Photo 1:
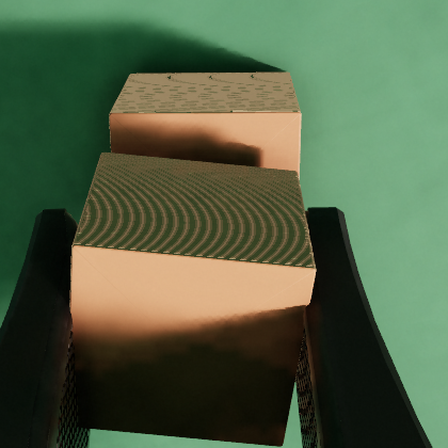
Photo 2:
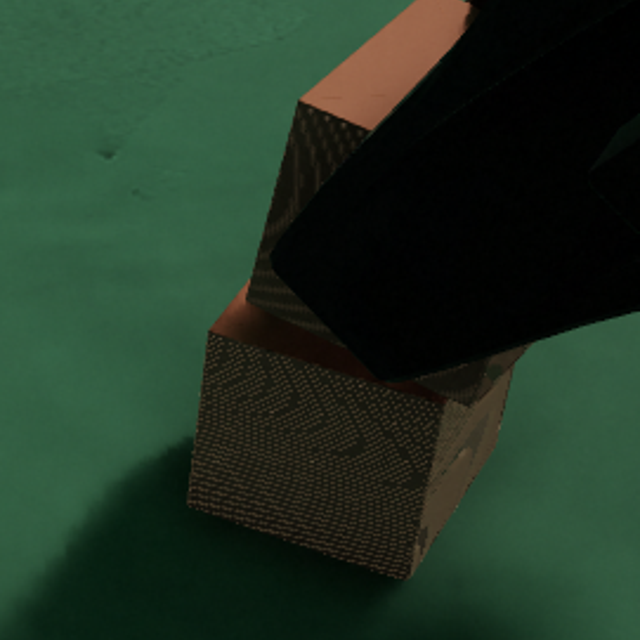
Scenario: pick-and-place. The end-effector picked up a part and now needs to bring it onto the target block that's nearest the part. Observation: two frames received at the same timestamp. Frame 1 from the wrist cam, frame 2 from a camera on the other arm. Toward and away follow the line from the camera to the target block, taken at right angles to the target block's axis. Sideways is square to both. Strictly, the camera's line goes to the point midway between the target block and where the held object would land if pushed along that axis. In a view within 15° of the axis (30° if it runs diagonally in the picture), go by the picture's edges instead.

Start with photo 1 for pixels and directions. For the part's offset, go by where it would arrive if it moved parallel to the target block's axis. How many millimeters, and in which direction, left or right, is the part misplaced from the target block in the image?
1.6 mm, left

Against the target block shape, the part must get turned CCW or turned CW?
CCW

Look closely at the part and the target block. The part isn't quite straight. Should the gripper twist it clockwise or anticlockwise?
anticlockwise

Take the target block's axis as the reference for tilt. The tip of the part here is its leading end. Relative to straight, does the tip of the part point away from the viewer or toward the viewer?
toward

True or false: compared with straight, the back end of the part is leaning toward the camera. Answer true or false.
false

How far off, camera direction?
6.0 mm too far from the camera.
